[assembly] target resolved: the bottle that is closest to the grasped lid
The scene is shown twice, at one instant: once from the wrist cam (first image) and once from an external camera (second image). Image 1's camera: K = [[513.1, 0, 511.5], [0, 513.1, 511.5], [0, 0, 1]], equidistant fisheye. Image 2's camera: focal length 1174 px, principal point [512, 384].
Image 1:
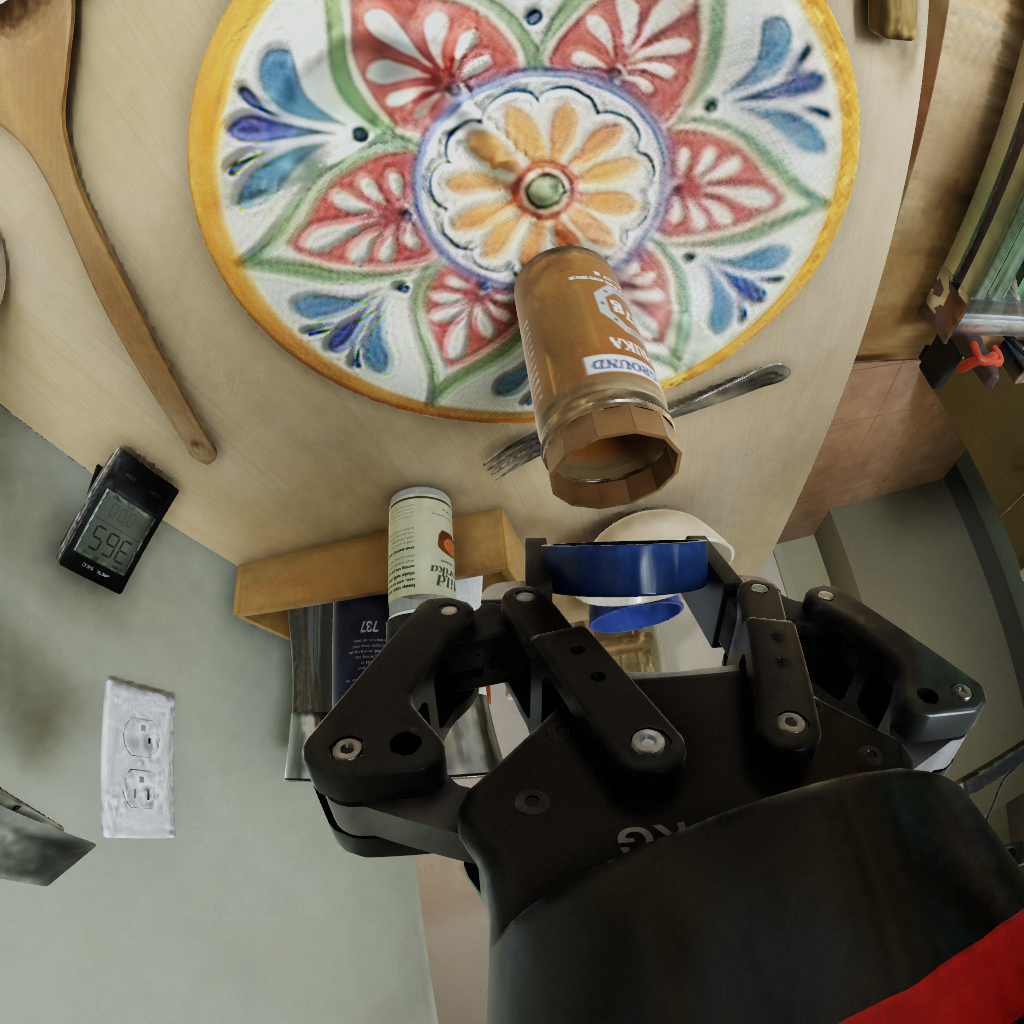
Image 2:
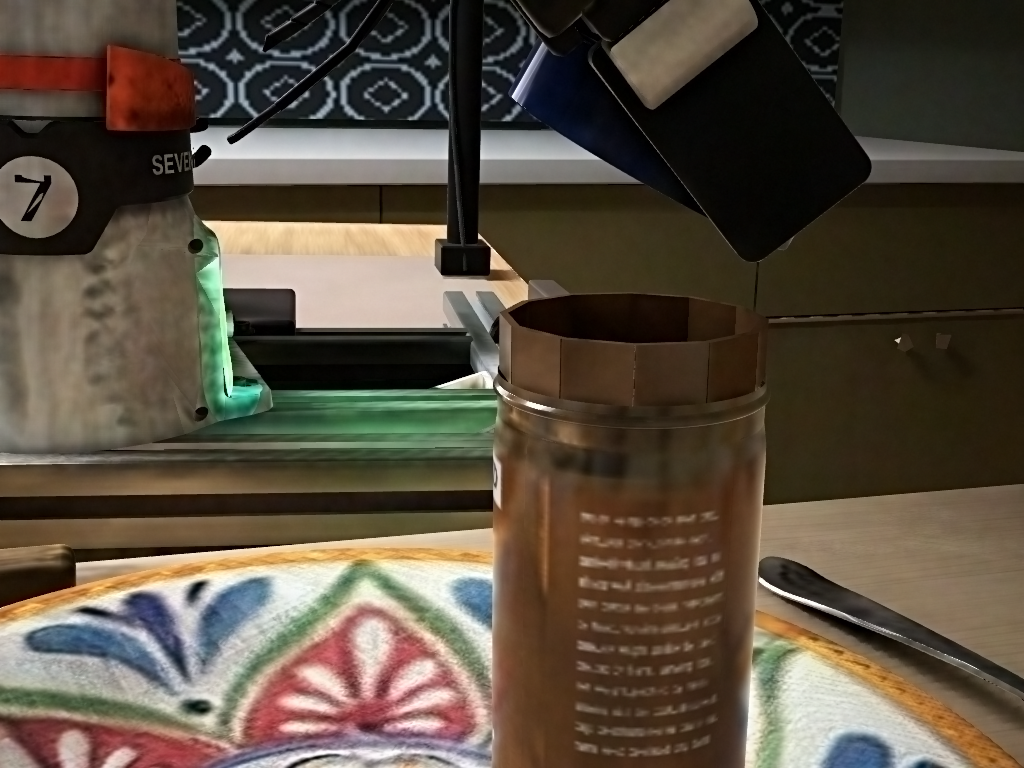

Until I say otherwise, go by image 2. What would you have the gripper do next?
Tilt the grasped lid's tail end 27° left, pivoting on its leading end. Move the grasped lid 1.1 mm left and 2.2 mm farther from the camera. Then slide it straight on.
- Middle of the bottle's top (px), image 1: [616, 474]
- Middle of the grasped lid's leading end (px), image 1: [624, 542]
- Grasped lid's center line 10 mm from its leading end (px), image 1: [625, 575]
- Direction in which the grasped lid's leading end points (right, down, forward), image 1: [-0.03, -1.00, 0.04]
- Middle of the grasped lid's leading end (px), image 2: [647, 170]
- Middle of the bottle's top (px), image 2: [633, 314]
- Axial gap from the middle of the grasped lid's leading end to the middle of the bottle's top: 23.9 mm
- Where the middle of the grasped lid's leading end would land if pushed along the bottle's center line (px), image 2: [639, 317]
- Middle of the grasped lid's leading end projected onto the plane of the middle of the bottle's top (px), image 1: [609, 476]
